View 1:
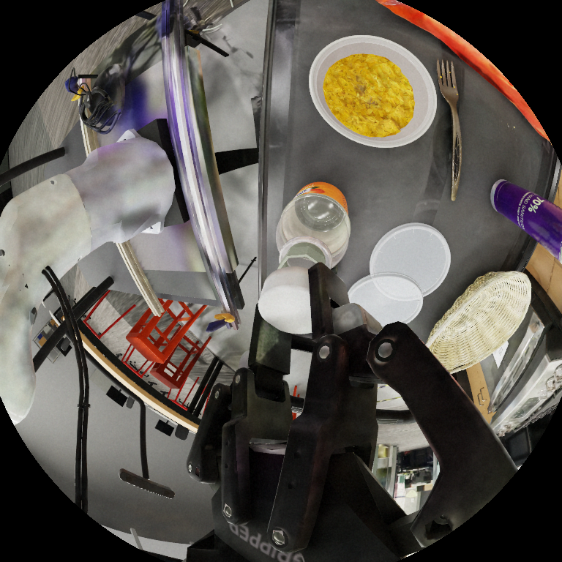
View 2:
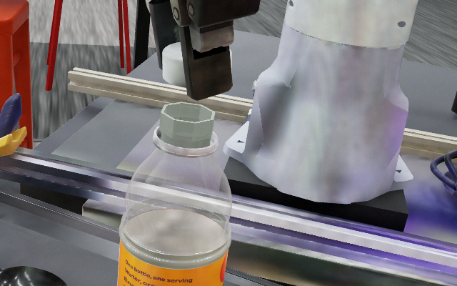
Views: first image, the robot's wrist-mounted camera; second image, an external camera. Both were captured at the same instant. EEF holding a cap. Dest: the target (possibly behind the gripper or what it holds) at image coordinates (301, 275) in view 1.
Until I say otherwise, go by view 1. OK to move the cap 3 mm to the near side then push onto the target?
No. That move goes the wrong way. Tilt the cap's rear end 4° left and 4° to the near side, pivoting on its leading end. Move the cap 3 mm to the far side. Then push it straight on.
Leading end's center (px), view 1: (297, 293)
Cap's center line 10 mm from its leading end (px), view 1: (294, 307)
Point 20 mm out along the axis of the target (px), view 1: (294, 297)
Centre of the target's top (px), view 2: (188, 112)
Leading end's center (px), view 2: (197, 76)
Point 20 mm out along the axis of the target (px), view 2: (192, 75)
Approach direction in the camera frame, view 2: [-0.13, 0.90, 0.41]
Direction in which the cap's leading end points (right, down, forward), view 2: [-0.04, 0.90, 0.44]
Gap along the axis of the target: 20 mm
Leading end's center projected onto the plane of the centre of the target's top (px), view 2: (193, 114)
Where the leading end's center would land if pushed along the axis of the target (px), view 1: (303, 271)

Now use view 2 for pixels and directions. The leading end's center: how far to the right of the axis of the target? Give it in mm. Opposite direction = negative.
3
